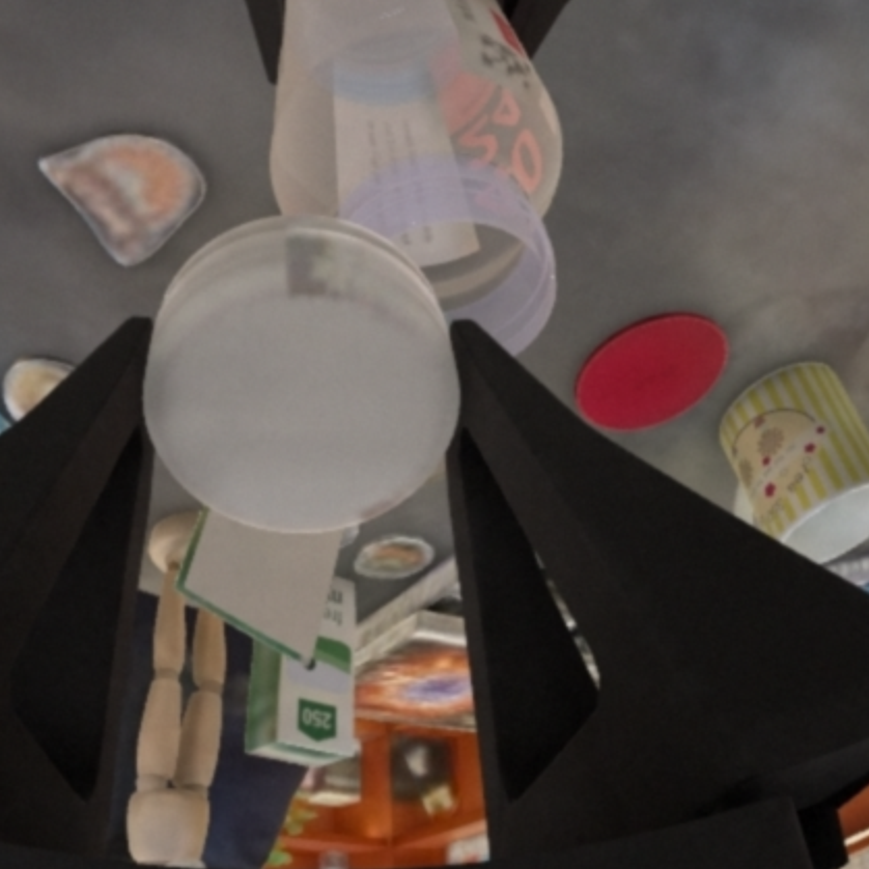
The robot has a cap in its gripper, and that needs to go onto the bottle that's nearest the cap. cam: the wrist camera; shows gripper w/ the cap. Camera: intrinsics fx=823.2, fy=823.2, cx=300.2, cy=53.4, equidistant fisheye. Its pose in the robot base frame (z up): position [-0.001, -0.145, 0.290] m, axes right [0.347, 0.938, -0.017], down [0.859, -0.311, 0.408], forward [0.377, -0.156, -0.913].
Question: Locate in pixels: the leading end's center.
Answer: [300, 347]
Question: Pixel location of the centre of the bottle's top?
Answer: [446, 307]
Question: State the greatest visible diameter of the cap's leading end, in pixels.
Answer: 287 px
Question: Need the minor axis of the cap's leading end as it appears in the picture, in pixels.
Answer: 251 px
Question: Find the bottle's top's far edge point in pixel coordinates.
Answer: [447, 383]
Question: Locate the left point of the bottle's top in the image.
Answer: [333, 318]
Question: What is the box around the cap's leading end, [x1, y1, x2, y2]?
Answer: [156, 212, 443, 463]
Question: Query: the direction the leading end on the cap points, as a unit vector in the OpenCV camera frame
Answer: [-0.01, -0.11, 0.99]
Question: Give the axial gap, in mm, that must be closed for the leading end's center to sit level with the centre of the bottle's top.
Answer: 8.0 mm
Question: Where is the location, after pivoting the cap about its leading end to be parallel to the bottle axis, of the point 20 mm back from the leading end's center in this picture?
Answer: [297, 454]
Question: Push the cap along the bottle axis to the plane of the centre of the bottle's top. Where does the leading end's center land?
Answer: [301, 311]
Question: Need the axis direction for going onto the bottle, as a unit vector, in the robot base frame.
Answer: [0.00, 0.00, -1.00]
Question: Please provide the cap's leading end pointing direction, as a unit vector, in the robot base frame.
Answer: [0.28, -0.13, -0.95]
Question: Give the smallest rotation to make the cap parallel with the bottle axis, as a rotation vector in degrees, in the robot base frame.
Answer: [7, 16, 0]
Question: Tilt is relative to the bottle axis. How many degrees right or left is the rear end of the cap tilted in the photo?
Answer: 3° right.
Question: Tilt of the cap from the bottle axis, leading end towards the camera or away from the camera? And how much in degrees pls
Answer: Away, 17 degrees
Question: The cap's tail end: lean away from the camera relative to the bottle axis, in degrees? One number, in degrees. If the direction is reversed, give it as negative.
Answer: -17
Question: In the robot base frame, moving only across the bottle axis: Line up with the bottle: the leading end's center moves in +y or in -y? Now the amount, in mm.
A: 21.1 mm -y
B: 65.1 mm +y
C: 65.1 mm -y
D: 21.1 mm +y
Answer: D
